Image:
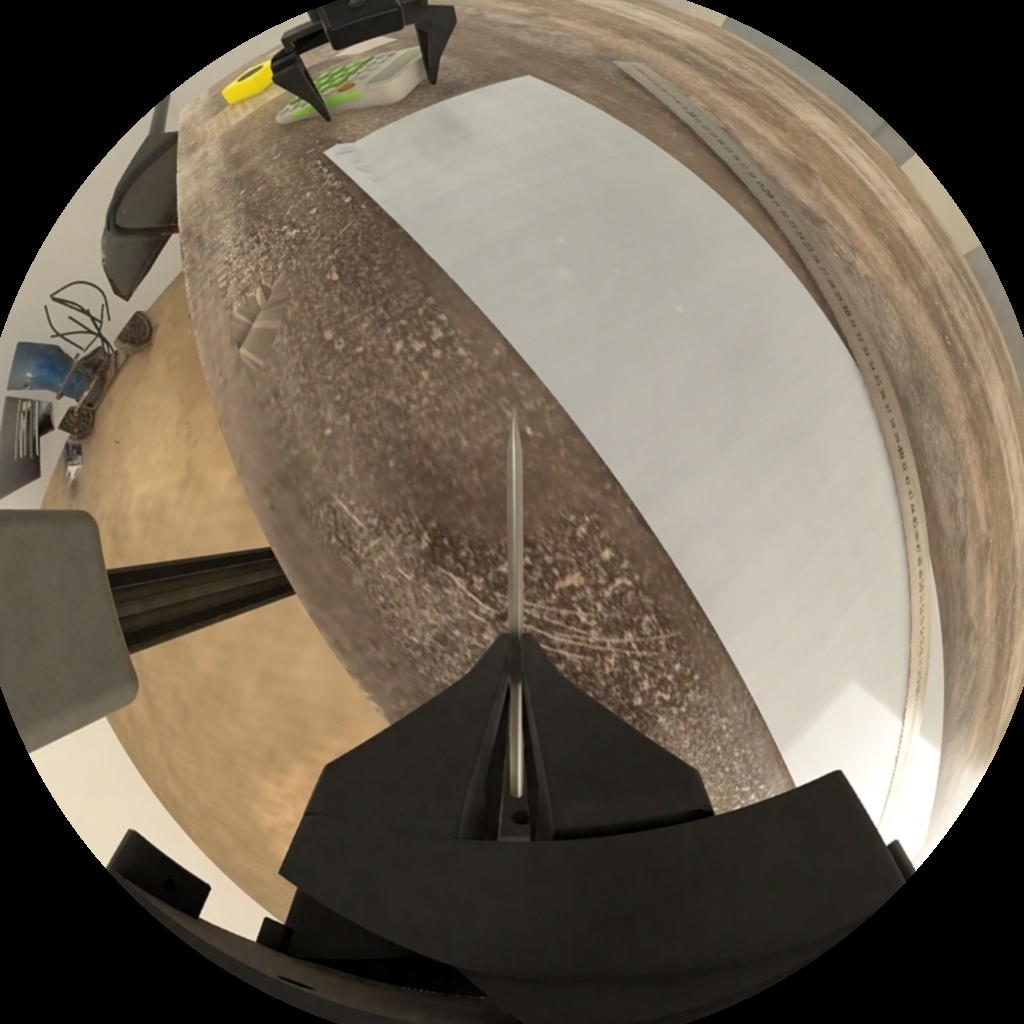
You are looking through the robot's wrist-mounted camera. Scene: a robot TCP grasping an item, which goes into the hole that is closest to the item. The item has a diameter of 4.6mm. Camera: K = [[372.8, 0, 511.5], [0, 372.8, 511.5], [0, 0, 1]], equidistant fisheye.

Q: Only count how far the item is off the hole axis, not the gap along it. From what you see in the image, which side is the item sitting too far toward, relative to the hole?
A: The left

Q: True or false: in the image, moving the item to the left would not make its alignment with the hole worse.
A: False

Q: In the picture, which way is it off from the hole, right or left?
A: left

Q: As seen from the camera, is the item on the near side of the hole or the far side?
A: far
